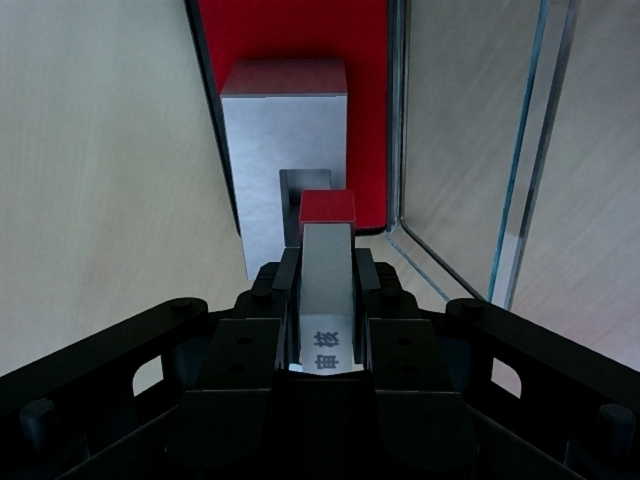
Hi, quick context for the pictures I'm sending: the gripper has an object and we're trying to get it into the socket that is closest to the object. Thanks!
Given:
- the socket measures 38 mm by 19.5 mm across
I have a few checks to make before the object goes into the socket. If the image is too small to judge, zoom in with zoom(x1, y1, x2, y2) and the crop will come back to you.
zoom(130, 50, 480, 400)
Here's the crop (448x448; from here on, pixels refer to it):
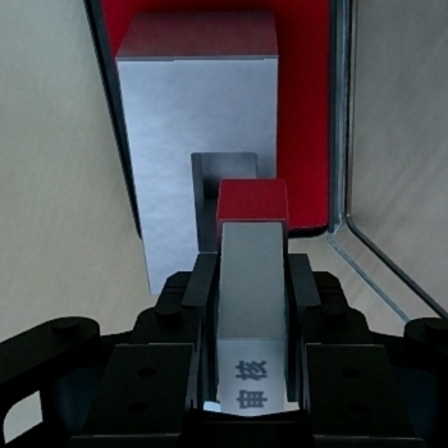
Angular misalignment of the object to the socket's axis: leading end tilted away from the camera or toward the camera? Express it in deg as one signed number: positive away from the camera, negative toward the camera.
4
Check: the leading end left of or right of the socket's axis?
right
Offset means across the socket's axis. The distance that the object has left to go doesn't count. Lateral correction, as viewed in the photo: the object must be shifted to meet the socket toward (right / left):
Left
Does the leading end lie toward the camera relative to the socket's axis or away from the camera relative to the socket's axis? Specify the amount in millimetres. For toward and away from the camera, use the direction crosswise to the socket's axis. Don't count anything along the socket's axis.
away, 0.2 mm
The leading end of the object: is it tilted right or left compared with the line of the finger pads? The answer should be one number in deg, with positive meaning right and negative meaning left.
0
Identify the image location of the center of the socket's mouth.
(225,205)
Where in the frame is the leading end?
(253,233)
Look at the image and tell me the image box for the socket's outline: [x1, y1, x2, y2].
[190, 151, 256, 253]
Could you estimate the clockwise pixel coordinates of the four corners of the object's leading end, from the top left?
(220,178), (285,178), (283,283), (224,283)
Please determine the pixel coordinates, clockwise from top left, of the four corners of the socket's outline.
(190,152), (256,151), (256,252), (198,253)
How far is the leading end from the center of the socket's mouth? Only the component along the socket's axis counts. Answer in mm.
14.2 mm
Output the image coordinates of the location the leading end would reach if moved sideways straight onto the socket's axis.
(224,232)
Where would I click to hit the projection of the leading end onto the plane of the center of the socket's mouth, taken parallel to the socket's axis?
(252,206)
